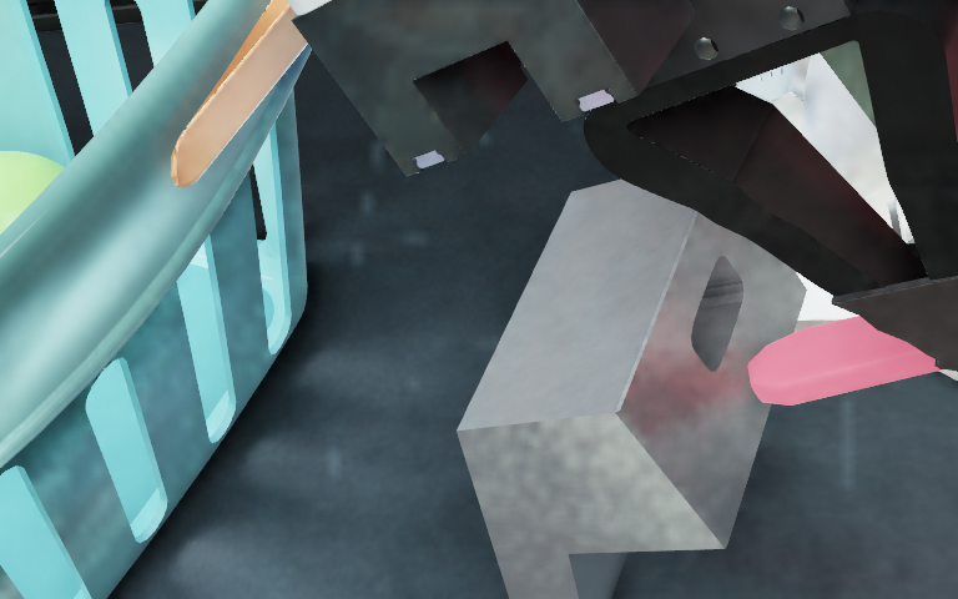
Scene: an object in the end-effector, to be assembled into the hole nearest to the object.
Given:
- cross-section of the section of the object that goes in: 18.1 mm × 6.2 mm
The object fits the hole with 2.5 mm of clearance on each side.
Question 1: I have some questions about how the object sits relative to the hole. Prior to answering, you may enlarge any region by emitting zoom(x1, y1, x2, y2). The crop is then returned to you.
zoom(518, 159, 958, 599)
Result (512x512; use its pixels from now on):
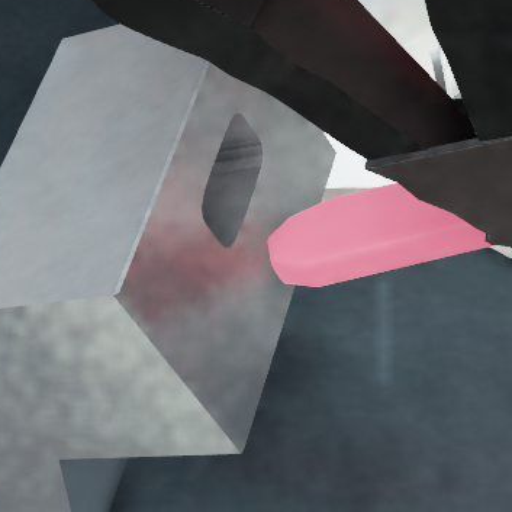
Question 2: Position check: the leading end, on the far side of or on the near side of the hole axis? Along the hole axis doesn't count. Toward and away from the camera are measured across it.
Far side
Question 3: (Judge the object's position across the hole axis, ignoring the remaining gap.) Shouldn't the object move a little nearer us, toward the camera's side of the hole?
Yes
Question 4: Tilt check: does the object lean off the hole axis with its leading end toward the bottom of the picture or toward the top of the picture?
Down
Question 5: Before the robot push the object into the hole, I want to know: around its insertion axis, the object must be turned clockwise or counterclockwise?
Counterclockwise
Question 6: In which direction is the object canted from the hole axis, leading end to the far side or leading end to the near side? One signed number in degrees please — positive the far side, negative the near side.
+3.3
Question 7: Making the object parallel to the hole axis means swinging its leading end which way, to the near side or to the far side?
Near side
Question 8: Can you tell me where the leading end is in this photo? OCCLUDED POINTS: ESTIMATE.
[278, 249]
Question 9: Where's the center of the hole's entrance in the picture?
[233, 179]
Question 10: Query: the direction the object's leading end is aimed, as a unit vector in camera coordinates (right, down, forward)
[-0.70, 0.19, 0.69]
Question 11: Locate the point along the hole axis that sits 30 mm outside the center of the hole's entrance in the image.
[409, 150]
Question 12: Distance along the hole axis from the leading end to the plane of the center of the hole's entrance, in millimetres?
2 mm
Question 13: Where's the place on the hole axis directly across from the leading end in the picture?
[242, 178]
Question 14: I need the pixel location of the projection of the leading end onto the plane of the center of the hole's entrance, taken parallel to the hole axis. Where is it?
[269, 250]
